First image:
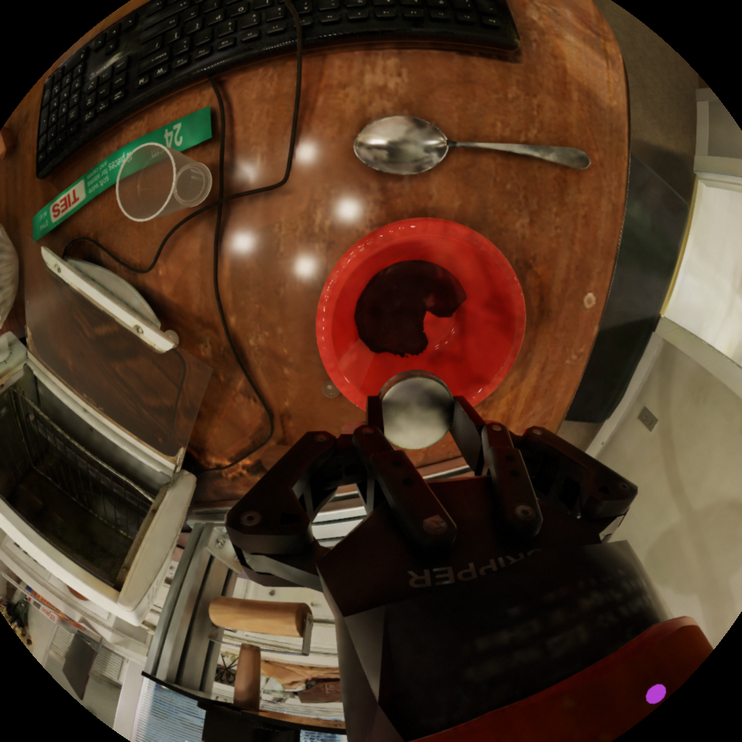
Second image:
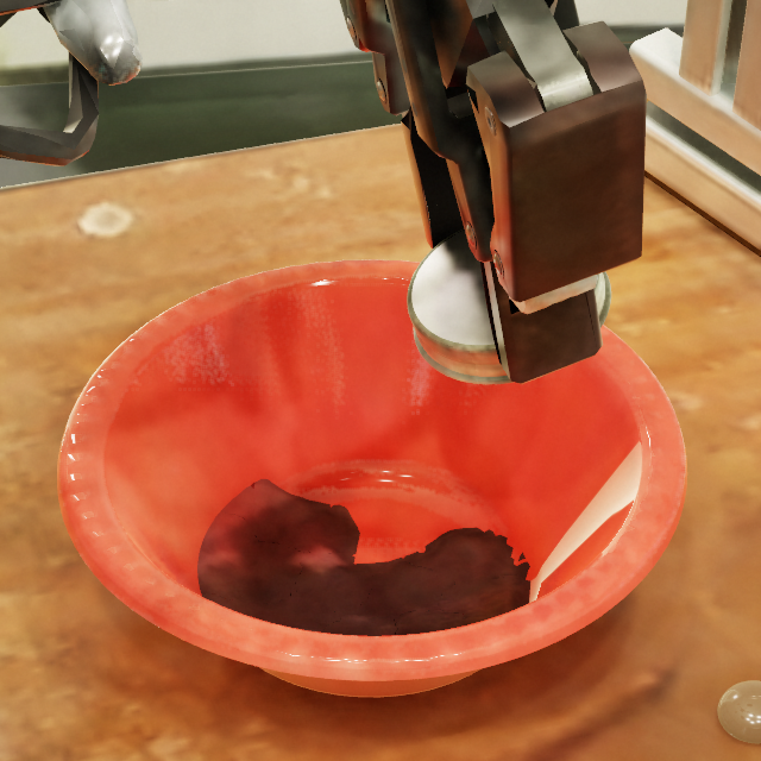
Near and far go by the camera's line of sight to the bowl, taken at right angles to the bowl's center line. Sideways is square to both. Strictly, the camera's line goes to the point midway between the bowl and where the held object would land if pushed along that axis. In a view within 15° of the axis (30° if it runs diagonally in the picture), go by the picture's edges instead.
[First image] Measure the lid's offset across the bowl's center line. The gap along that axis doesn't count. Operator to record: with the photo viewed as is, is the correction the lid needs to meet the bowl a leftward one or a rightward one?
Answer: Rightward
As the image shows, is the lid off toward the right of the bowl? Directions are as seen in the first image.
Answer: No
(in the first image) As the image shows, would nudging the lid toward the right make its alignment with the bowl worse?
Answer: No
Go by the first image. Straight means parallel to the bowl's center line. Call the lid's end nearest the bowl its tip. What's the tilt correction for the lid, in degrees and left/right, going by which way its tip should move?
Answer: 7° right
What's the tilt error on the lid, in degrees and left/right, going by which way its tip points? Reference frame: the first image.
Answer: 7° left
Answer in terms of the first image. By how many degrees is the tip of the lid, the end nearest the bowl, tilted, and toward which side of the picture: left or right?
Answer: 7° to the left
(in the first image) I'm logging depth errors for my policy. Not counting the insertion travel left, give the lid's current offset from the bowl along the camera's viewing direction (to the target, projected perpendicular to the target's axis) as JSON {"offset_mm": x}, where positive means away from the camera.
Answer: {"offset_mm": 21.8}
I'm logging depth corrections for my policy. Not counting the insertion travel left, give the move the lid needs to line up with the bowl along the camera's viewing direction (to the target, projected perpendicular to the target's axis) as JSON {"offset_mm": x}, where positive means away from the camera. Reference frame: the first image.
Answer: {"offset_mm": -21.8}
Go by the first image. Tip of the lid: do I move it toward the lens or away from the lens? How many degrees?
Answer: Toward the lens, 16°
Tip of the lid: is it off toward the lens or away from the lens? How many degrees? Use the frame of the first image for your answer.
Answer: Away from the lens, 16°
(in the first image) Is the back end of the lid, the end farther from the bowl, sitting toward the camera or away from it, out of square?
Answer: Toward the camera
